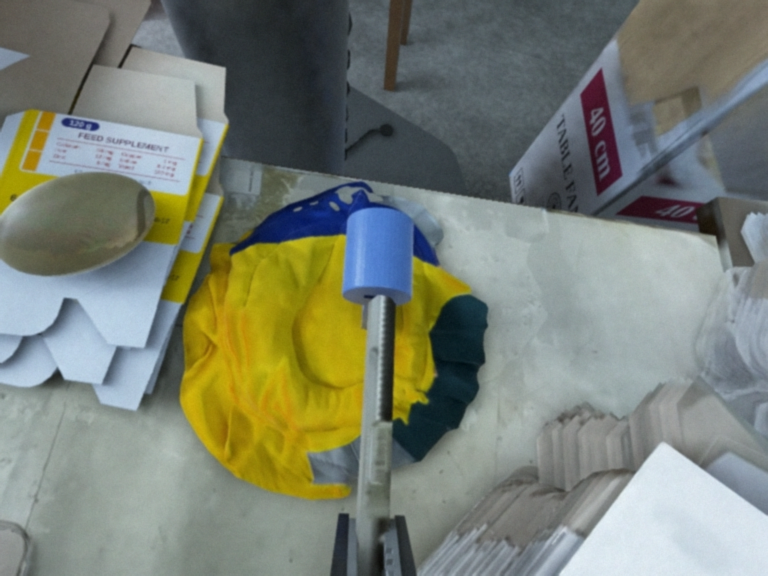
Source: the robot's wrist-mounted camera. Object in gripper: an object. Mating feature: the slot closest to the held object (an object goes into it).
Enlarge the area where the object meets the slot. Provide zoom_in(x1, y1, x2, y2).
zoom_in(320, 270, 430, 380)
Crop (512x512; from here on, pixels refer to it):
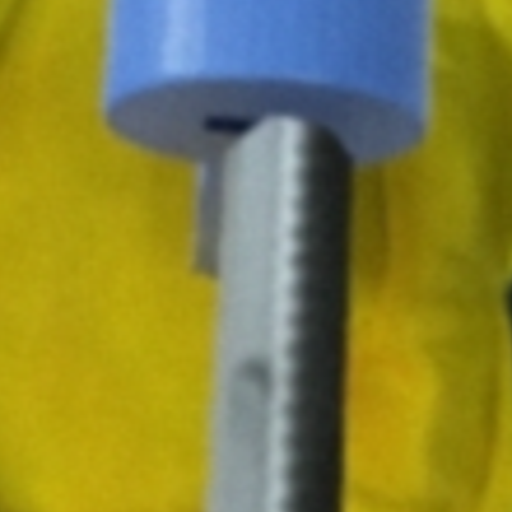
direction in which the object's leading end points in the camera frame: [0.04, -0.92, 0.40]
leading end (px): [290, 127]
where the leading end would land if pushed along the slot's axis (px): [291, 103]
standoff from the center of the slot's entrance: 2 mm
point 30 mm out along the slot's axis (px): [249, 458]

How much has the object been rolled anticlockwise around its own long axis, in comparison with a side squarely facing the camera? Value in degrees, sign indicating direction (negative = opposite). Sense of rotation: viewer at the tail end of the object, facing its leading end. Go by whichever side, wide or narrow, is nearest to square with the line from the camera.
-20

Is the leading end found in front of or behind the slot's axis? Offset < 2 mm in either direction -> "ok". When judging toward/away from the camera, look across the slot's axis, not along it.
in front

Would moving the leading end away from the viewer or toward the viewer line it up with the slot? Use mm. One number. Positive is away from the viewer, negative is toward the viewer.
8
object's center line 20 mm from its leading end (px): [281, 350]

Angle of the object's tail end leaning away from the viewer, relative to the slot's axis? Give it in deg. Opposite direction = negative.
-5

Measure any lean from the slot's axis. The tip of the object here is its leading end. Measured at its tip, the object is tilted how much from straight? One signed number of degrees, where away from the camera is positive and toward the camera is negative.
+5°
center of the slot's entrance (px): [265, 128]

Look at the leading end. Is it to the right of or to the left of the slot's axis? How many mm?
right, 2 mm
